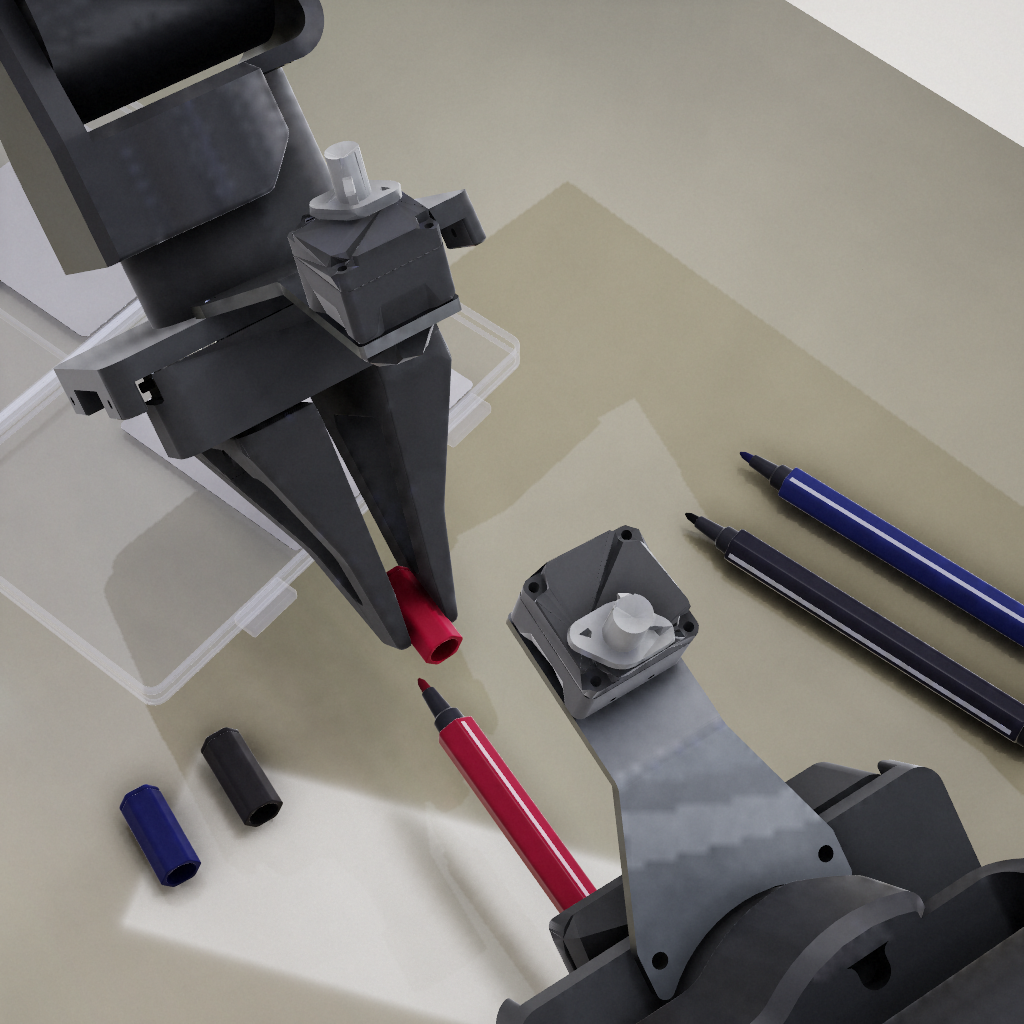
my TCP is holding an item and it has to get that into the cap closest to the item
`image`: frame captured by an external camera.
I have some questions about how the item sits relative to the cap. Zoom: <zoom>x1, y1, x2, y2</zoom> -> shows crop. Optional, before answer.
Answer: <zoom>330, 620, 510, 800</zoom>
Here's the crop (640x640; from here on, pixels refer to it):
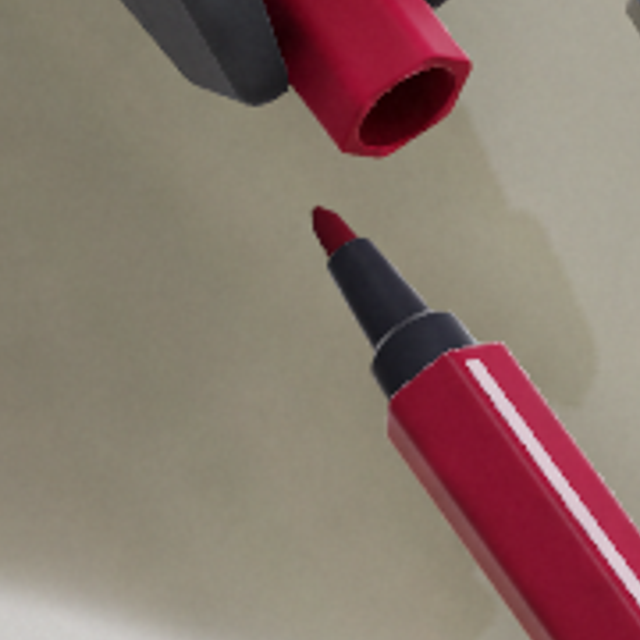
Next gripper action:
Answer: Move the item 10 mm to the right. Then push it straight in.
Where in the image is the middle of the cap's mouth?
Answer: [407, 108]
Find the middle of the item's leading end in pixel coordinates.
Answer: [314, 207]
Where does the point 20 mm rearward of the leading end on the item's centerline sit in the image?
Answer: [462, 413]
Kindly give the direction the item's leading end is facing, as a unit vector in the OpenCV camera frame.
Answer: [-0.55, -0.70, 0.46]
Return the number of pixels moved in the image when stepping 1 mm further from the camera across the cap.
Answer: 6.0
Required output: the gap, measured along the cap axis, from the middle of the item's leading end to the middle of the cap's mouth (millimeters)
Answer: 1
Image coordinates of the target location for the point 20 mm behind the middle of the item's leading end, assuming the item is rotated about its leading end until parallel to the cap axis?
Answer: [465, 409]
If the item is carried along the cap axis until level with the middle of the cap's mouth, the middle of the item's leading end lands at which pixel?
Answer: [303, 192]
